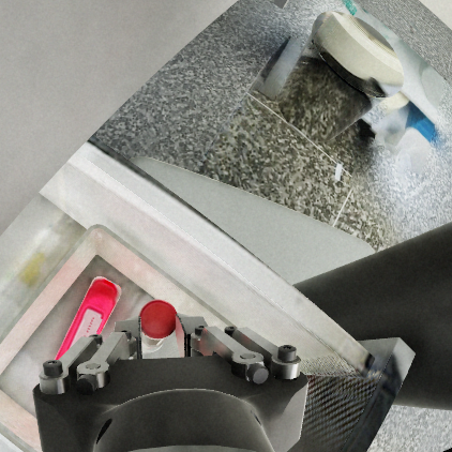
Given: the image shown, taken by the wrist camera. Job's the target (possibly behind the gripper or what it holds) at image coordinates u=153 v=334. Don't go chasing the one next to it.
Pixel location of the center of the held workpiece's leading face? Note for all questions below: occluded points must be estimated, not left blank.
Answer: (157, 320)

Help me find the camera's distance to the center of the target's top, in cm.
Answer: 24.9 cm

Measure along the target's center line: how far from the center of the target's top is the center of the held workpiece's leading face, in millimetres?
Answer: Hard to tell when looking along the axis: roughly 9 to 35 mm. A side view would help.

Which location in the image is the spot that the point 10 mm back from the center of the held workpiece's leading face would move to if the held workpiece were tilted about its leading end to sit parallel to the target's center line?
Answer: (160, 319)

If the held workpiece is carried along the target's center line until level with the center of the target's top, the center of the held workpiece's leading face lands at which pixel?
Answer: (153, 322)

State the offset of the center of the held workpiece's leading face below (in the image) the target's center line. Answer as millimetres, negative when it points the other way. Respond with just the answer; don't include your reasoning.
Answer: -7.4

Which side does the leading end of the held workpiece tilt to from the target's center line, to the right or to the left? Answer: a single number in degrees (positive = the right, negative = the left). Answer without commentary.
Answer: 8

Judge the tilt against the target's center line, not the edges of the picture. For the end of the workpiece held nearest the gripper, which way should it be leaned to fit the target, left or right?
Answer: right
